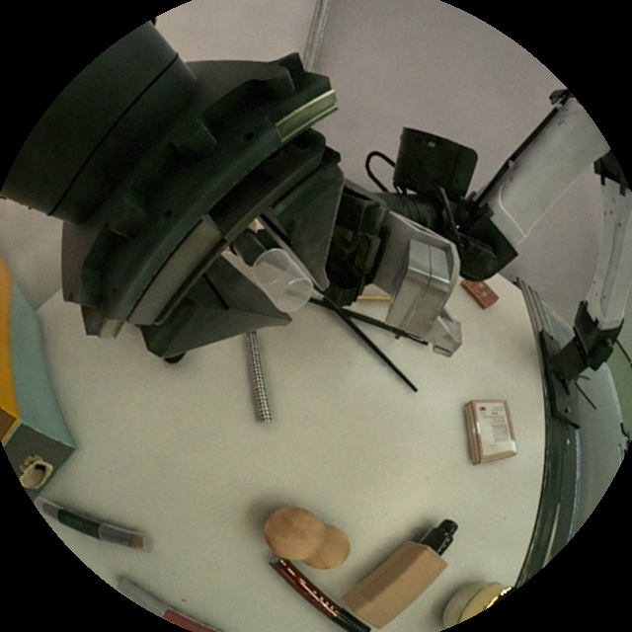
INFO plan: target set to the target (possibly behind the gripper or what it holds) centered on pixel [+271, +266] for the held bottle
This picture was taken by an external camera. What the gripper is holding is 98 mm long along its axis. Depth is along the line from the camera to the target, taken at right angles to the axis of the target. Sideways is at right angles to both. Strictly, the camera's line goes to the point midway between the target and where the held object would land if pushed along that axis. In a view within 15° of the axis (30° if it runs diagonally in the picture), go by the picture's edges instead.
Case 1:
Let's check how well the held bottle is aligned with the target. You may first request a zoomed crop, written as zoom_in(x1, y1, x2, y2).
zoom_in(200, 210, 300, 310)
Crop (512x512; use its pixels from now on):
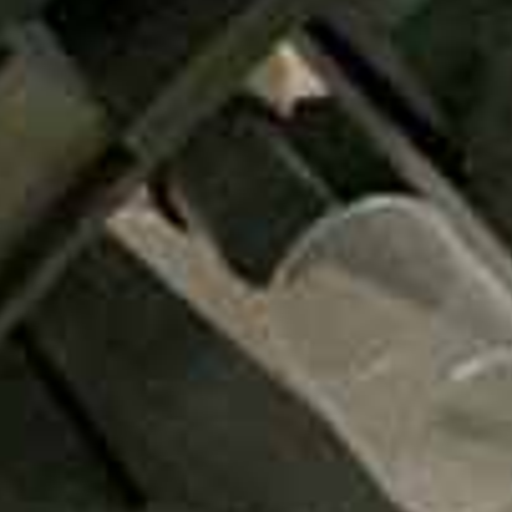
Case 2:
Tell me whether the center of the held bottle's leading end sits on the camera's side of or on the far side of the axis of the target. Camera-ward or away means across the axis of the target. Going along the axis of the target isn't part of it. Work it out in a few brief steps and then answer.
Leading end at (282, 239), target at (365, 290)
Gap along the axis ≈ 25.5 mm
Pushed straight in, it lands at (370, 353)
Its miss has a component of 52.0 px away from the camera
Scale that way ≈ 6.57 px/mm
Offset = 52.0 / 6.57 = 7.9 mm
Final answer: far side
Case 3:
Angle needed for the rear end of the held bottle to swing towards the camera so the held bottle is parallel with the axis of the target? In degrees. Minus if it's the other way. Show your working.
Leading end at (282, 239)
20 mm back along its center line: (224, 168)
If it were straight, that would be at (227, 169)
The difference has a component of 2.2 px towards the camera
At about 5.89 px/mm, that's 2.2 / 5.89 = 0.4 mm
Its rear end leans asin(0.4 / 20) = 1° that way, so its leading end points away from the camera
Final answer: -1
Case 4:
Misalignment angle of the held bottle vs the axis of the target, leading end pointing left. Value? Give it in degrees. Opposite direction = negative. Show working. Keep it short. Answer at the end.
Leading end at (282, 239)
20 mm back along its center line: (224, 168)
If it were straight, that would be at (227, 169)
The difference has a component of 1.8 px left
At about 7.36 px/mm, that's 1.8 / 7.36 = 0.2 mm
Its rear end leans asin(0.2 / 20) = 1° that way, so its leading end points right
Final answer: -1
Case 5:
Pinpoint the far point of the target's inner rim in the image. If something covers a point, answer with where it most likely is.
(408, 345)
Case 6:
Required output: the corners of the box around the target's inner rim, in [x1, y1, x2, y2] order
[272, 200, 452, 374]
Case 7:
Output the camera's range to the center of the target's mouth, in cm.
12.8 cm
